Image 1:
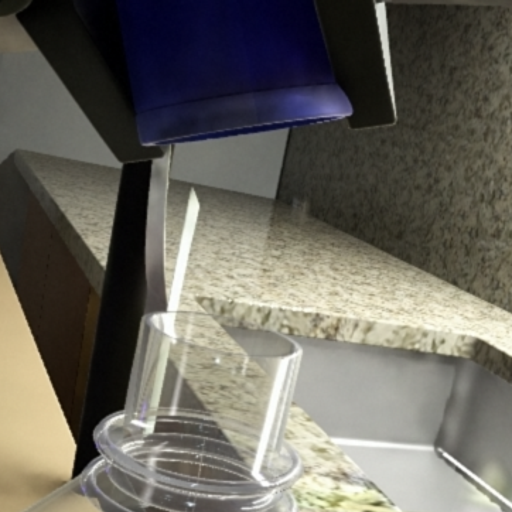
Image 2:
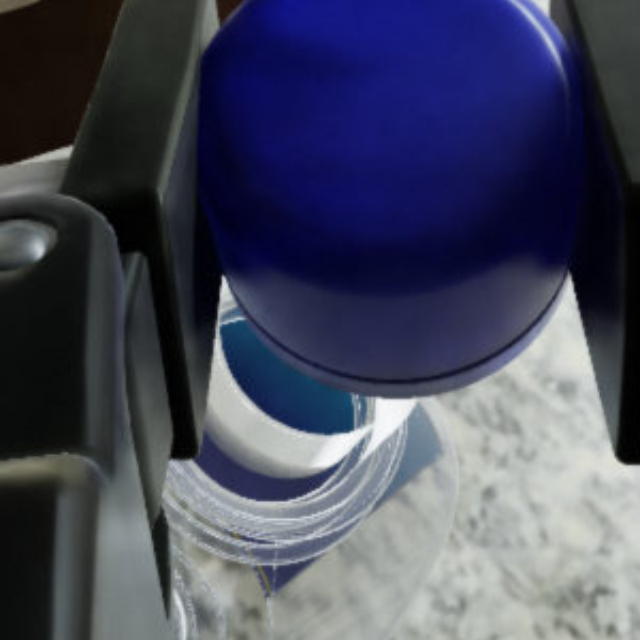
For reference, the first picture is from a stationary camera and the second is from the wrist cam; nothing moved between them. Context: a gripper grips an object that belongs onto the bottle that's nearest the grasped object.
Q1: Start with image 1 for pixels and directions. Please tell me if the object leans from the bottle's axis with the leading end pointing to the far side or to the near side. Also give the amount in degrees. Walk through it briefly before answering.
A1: If it were straight, the object would be seen about 89° from end-on
It's seen about 92° from end-on
Its upper end leans 92 - 89 = 3° to the far side, so its leading end points to the near side
=> 3° to the near side

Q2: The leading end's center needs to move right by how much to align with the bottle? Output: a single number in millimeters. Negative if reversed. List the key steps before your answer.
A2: Leading end at (247, 130), bottle at (223, 333)
Gap along the axis ≈ 30.6 mm
Pushed straight on, it lands at (209, 334)
Its miss has a component of 13.7 px left
Scale that way ≈ 6.57 px/mm
Offset = 13.7 / 6.57 = 2.1 mm
=> 2.1

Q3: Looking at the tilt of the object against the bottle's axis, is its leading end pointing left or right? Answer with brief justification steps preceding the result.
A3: Leading end at (247, 130)
10 mm back along its center line: (235, 57)
If it were straight, that would be at (261, 58)
The difference has a component of 25.6 px left
At about 7.19 px/mm, that's 25.6 / 7.19 = 3.6 mm
Its upper end leans asin(3.6 / 10) = 21° that way, so its leading end points right
=> Right

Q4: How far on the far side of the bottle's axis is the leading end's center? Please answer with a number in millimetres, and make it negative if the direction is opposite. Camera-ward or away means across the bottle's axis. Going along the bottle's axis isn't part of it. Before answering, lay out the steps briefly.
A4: Image 1: leading end at (247, 130), bottle at (223, 333)
Image 2: leading end at (393, 230), bottle at (317, 335)
Let g be the gap along the axis, d the offset away from image 1's camera, and s the offset to the right in image 1
s ≈ -2.1 mm
In image 1 it looks 29.4 mm out along the axis: 0.97 g + 0.23 d = 29.4
In image 2 it looks -0.1 mm across the axis (right is positive): -0.7 d + 0.72 s = -0.1
Solving: g = 30.8 mm, d = -2.0 mm
=> -2.0

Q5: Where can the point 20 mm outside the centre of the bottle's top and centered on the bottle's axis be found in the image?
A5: (248, 205)

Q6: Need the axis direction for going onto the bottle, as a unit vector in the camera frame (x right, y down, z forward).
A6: [-0.22, 0.94, 0.27]

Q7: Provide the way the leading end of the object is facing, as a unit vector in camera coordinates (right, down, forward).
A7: [0.14, 0.96, 0.26]

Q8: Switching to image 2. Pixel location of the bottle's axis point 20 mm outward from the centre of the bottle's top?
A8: (373, 258)

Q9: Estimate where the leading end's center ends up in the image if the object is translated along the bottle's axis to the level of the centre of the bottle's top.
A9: (302, 354)
